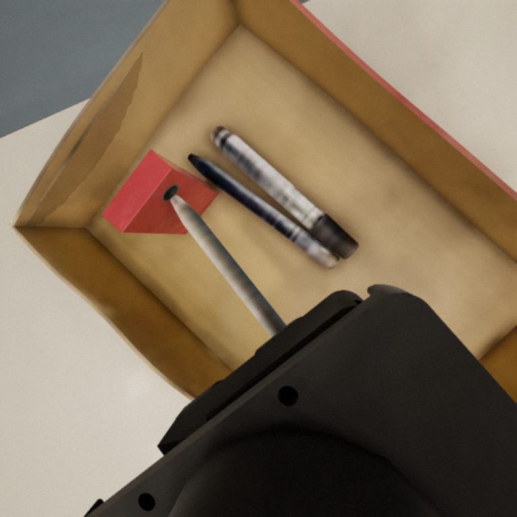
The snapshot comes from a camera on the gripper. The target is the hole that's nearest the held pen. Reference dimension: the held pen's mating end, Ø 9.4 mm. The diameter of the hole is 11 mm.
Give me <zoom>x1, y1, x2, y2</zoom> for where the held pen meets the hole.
<zoom>130, 160, 230, 260</zoom>
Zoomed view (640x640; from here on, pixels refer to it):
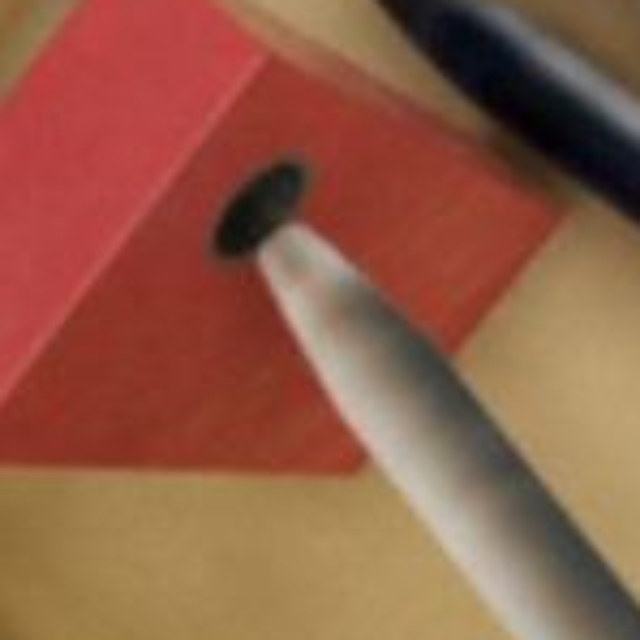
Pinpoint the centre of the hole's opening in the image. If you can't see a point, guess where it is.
(259, 210)
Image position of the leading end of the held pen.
(283, 245)
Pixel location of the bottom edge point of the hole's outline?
(218, 254)
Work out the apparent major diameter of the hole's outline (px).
120 px
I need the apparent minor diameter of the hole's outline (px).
52 px
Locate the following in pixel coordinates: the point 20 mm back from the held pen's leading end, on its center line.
(404, 401)
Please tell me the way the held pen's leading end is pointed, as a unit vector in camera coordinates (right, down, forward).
[-0.62, -0.76, 0.18]
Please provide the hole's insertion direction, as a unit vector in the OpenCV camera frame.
[-0.74, -0.67, 0.05]
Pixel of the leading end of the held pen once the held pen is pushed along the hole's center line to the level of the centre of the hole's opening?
(264, 228)
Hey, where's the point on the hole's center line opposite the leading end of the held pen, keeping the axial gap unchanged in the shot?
(279, 228)
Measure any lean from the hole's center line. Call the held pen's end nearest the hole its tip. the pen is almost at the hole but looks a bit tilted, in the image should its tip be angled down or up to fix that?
its tip should be angled down.
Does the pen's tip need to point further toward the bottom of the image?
Yes
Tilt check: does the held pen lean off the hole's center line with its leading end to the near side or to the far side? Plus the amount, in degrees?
far side, 7 deg
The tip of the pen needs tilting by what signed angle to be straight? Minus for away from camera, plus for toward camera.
+7°
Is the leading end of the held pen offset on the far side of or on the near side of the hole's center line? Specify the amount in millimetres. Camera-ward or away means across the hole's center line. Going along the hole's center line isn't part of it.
far side, 3.5 mm
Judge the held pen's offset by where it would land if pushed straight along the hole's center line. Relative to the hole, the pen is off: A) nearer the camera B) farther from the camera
B
